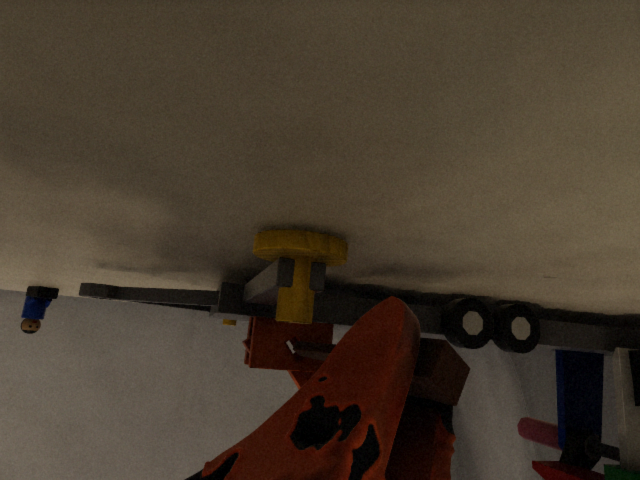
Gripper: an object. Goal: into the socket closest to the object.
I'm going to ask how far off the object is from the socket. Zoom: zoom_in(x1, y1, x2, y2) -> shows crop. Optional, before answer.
zoom_in(260, 300, 360, 400)
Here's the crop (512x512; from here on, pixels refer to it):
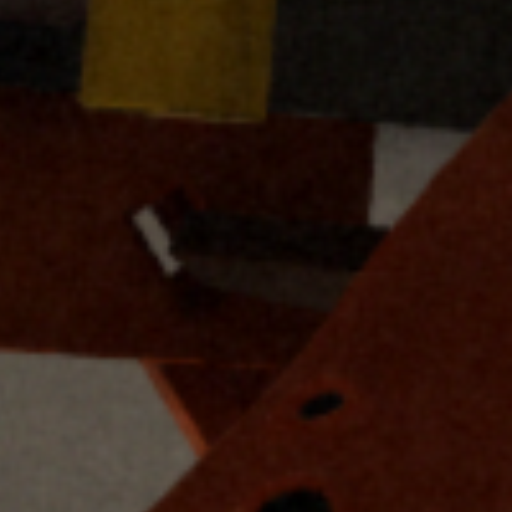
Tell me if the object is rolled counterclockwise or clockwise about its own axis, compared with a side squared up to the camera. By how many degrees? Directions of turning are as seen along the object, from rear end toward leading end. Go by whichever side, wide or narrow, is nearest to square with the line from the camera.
Clockwise, 27°
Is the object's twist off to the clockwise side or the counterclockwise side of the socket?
counterclockwise
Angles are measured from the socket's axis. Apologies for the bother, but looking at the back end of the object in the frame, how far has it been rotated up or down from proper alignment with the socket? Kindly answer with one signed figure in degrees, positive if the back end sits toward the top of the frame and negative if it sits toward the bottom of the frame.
-4°
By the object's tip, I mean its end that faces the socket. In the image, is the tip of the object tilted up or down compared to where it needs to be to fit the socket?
up
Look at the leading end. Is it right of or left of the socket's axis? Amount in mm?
Right, 0.2 mm
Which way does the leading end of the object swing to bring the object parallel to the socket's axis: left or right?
Right
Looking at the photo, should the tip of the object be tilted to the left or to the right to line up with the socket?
To the right.
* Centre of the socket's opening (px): [187, 248]
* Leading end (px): [196, 247]
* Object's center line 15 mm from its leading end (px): [314, 266]
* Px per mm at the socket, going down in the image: 13.0
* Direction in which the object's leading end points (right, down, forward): [-0.61, 0.10, 0.78]
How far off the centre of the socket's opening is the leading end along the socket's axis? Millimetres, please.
Hard to tell when looking along the axis: probably 0 to 12 mm. A side view would help.
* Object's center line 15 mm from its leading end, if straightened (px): [242, 253]
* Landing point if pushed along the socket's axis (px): [190, 246]
